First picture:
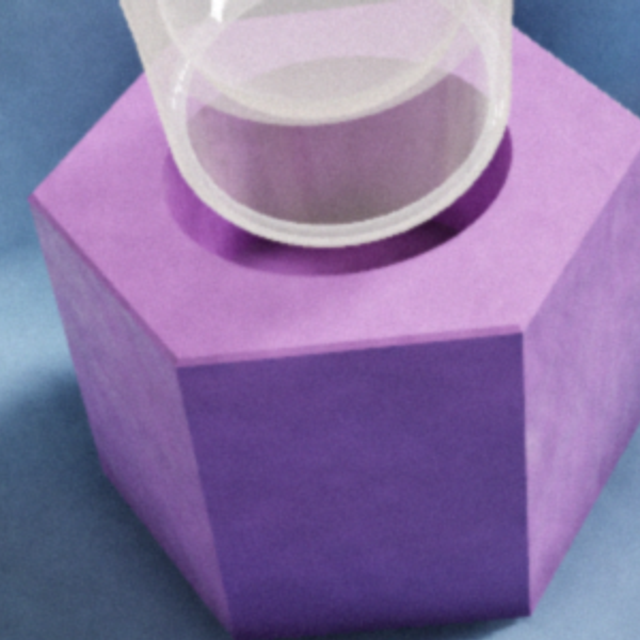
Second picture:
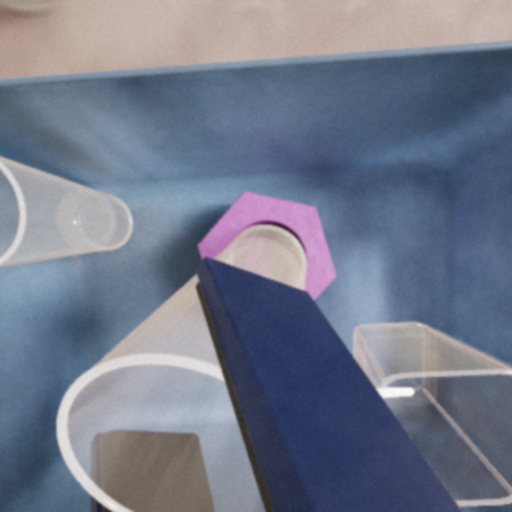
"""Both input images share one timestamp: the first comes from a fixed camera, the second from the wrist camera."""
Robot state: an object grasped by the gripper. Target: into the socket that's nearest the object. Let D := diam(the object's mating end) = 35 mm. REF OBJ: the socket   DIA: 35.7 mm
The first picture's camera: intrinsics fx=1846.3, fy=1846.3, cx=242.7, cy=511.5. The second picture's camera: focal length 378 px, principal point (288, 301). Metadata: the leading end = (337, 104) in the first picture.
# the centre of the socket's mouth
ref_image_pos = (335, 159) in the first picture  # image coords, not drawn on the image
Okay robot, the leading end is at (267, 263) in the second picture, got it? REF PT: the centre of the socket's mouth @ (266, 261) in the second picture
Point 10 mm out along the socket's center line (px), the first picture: (325, 77)
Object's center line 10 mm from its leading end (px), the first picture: (327, 39)
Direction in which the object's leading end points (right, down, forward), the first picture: [0.14, 0.41, 0.90]
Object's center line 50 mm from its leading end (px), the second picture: (242, 318)
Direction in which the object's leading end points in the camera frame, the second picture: [0.11, -0.43, 0.89]
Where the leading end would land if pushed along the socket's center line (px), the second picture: (268, 262)
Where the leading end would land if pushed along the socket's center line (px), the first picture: (343, 160)

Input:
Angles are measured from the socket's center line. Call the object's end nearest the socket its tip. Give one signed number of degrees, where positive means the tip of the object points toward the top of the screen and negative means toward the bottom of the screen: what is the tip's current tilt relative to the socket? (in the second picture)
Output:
16

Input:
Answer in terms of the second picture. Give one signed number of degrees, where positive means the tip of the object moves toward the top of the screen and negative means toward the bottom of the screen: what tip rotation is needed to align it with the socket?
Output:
-16

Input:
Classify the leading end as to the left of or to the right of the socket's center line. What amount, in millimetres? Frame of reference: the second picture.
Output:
Right, 0.8 mm

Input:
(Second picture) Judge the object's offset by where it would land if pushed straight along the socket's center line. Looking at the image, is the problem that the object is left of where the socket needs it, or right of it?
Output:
It's right of it.

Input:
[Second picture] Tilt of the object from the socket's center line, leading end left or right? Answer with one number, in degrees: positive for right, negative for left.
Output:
5

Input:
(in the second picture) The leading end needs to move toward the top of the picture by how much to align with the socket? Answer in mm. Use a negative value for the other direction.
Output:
0.4

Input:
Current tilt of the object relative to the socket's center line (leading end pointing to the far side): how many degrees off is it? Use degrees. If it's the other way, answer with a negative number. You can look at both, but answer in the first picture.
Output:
17

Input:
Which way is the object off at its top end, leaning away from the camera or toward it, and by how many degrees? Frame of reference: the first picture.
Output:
Toward the camera, 17°
